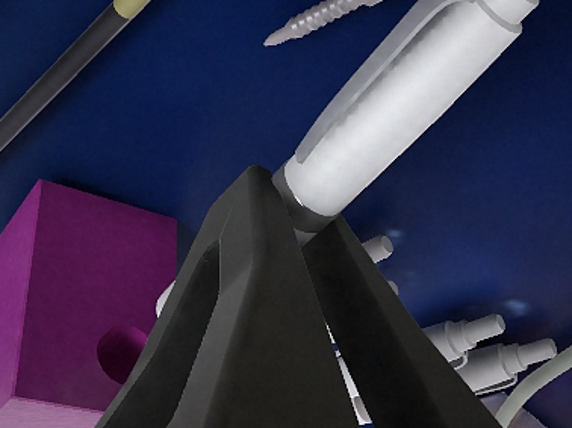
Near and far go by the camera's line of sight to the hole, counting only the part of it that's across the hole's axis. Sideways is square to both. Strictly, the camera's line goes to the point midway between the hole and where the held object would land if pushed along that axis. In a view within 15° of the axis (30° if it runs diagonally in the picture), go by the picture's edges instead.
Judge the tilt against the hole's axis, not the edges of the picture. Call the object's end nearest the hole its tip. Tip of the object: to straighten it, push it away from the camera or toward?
Away
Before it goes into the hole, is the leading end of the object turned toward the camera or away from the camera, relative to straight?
toward
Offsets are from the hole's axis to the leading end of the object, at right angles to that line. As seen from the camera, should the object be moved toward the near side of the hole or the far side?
near
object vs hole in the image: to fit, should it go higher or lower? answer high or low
high
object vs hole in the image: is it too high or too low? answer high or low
low
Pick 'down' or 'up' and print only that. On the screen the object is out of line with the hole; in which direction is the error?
down
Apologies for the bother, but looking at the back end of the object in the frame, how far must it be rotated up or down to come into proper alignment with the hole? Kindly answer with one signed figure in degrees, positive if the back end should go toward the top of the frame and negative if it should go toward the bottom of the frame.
-2°
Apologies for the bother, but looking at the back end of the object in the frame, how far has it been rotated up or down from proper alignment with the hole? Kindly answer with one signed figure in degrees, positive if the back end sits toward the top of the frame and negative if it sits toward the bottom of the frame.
+2°
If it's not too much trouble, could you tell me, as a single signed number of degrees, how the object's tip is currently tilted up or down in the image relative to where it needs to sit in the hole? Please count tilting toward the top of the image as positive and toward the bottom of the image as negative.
-2°
